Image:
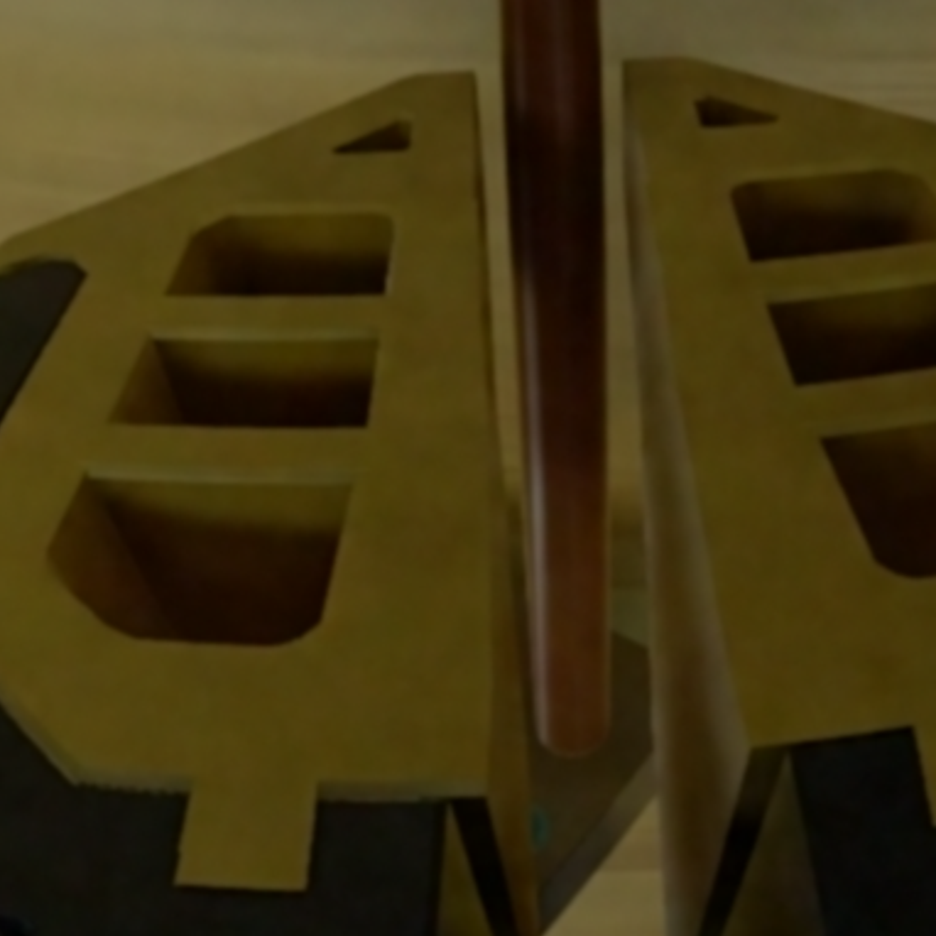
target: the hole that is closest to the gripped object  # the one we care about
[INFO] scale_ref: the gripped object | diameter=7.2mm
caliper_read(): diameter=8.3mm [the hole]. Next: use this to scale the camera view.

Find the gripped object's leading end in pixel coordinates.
(573, 736)
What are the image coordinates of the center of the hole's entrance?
(504, 827)
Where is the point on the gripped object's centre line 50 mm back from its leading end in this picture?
(563, 435)
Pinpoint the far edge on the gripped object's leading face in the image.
(579, 710)
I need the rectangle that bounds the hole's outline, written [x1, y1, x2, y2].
[466, 798, 542, 857]
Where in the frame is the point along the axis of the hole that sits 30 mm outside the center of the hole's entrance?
(539, 688)
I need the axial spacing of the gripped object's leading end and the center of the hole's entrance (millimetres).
19 mm
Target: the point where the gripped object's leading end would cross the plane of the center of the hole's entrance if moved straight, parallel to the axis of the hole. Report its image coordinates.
(548, 818)
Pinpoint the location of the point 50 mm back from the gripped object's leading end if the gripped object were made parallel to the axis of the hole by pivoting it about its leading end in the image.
(658, 412)
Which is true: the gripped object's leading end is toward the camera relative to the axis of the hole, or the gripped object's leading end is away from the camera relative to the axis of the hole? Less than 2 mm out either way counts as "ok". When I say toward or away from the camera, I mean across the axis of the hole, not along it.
away
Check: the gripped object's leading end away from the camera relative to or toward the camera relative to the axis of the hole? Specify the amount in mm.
away, 3 mm
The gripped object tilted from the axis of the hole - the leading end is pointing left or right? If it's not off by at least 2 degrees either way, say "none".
right
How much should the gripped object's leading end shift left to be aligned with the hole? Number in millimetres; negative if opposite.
4
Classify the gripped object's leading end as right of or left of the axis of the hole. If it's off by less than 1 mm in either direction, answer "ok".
right
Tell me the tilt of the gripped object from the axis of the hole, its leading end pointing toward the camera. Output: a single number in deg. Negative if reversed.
-5.0
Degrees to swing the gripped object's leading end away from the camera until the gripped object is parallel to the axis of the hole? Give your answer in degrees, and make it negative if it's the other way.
-5.0
